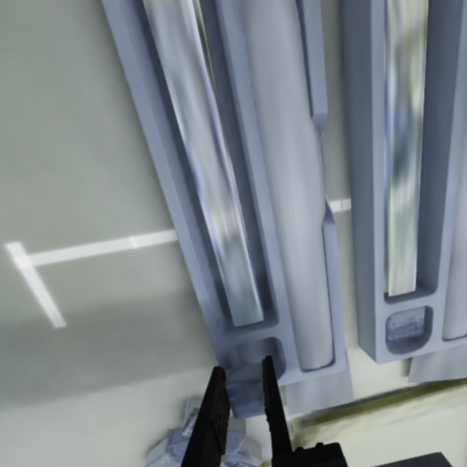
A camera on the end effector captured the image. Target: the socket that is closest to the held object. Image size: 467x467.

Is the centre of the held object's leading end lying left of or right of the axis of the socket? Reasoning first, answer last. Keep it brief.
Leading end at (250,382), socket at (258,362)
Gap along the axis ≈ 2.7 mm
Pushed straight in, it lands at (249,379)
Its miss has a component of 9.8 px left
Scale that way ≈ 1.41 px/mm
Offset = 9.8 / 1.41 = 7.0 mm
Answer: left

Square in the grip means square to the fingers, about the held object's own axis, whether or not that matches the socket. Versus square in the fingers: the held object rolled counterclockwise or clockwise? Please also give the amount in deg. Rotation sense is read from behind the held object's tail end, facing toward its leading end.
clockwise, 1 degree

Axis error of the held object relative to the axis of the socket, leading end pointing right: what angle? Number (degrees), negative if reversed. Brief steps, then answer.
Leading end at (250,382)
10 mm back along its center line: (249,392)
If it were straight, that would be at (250,392)
The difference has a component of 0.8 px left
At about 1.48 px/mm, that's 0.8 / 1.48 = 0.5 mm
Its tail end leans asin(0.5 / 10) = 3° that way, so its leading end points right
Answer: +3

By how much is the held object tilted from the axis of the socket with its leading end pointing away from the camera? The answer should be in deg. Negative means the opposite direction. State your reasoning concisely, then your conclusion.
Leading end at (250,382)
10 mm back along its center line: (249,392)
If it were straight, that would be at (250,392)
The difference has a component of 0.1 px closer to the camera
At about 1.13 px/mm, that's 0.1 / 1.13 = 0.1 mm
Its tail end leans asin(0.1 / 10) = 1° that way, so its leading end points farther from the camera
Answer: +1

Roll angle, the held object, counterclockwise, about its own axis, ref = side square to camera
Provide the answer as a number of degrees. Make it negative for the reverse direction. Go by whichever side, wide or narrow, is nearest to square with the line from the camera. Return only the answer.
+12

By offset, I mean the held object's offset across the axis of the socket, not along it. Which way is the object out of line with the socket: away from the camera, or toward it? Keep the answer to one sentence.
It is out of line away from the camera.

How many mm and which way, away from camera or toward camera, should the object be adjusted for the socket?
14.2 mm toward the camera.

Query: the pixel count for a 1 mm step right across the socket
1.4

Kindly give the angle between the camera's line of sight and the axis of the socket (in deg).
38 degrees

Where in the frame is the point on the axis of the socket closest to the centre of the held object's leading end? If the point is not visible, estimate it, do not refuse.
(258,364)
